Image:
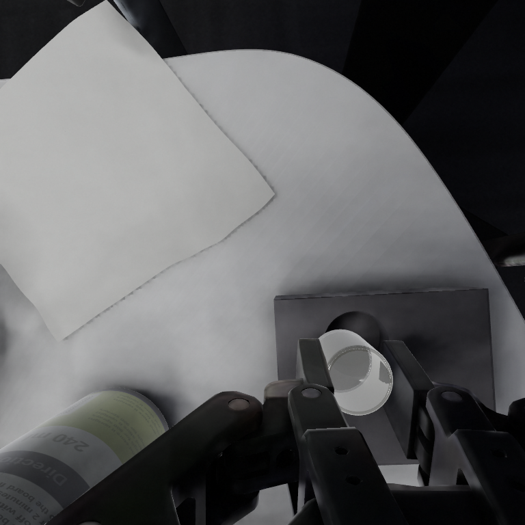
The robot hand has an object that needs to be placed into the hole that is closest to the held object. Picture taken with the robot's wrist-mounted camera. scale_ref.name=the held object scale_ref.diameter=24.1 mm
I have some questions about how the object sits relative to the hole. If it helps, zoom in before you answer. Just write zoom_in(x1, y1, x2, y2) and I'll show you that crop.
zoom_in(260, 280, 440, 460)
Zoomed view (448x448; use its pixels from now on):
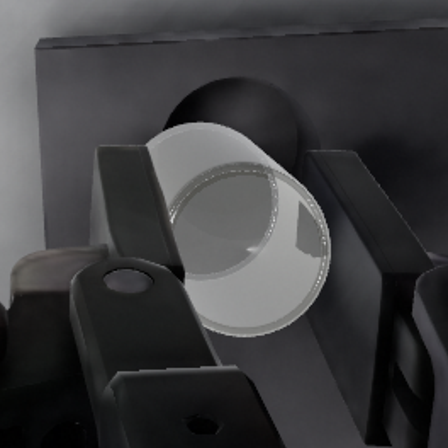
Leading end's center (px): (200, 201)
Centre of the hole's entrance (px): (239, 158)
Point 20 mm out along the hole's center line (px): (258, 180)
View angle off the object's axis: 13.6°
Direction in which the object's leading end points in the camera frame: [0.00, 0.02, 1.00]
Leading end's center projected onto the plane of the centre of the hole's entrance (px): (198, 198)
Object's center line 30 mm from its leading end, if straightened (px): (223, 244)
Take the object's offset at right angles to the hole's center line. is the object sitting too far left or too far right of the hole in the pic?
too far left
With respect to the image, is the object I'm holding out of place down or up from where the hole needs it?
down
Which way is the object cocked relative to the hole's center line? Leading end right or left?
Left
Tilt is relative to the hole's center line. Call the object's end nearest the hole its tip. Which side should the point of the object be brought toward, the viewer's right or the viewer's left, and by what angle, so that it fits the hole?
The viewer's right, 3.6°
